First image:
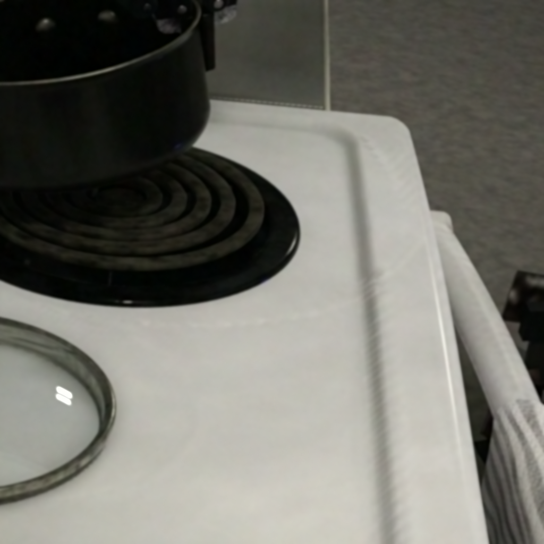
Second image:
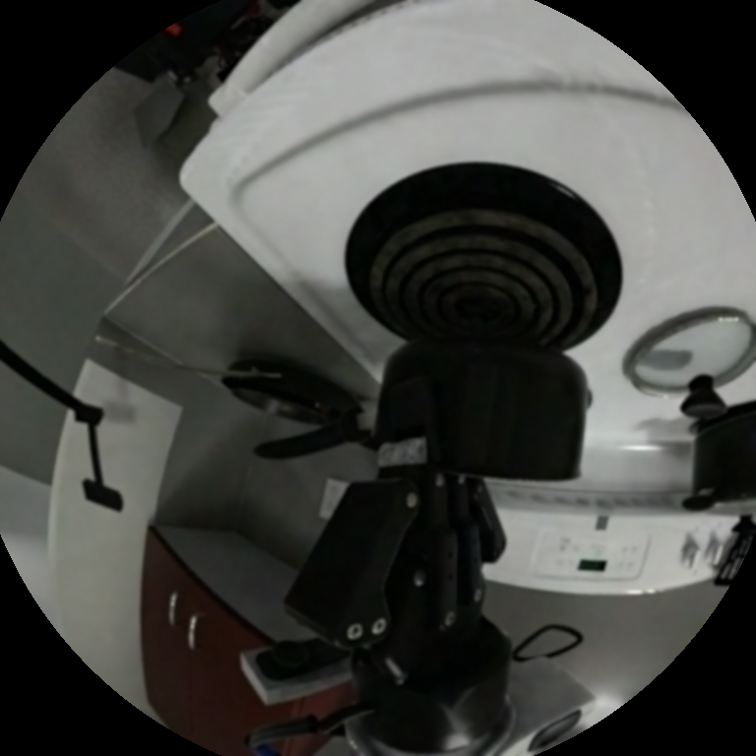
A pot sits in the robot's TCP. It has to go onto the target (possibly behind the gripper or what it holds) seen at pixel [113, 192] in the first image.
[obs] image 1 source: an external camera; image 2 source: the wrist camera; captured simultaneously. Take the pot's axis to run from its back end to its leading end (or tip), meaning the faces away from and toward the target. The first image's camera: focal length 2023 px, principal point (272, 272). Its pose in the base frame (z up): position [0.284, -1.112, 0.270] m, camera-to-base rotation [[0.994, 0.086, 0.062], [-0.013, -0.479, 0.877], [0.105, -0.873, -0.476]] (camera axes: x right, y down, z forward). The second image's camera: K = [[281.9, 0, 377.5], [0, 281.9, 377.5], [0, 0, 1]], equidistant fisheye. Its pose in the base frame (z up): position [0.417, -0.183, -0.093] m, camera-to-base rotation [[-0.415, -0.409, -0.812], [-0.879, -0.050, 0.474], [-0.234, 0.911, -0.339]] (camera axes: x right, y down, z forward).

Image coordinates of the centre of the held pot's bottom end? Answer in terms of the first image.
(83, 144)

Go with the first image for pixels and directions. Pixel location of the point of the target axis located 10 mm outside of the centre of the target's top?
(114, 175)

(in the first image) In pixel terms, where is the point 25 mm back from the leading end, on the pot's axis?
(75, 99)

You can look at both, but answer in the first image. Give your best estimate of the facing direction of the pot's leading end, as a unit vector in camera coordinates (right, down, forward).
[0.13, 0.88, 0.45]

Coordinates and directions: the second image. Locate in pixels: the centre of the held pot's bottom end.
(487, 363)

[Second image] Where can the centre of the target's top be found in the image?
(481, 313)

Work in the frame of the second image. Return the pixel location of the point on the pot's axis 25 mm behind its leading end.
(483, 400)

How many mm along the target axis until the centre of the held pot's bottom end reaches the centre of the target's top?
28.4 mm

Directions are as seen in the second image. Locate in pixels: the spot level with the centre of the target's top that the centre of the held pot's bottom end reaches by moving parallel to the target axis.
(489, 327)

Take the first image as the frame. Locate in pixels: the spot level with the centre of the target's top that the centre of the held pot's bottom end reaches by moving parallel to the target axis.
(80, 193)

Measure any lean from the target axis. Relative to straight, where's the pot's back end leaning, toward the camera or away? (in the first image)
It's leaning away from the camera.

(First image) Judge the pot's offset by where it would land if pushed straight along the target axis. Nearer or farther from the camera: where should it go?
farther

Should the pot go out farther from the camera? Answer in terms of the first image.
Yes

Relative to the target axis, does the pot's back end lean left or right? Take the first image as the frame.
Left
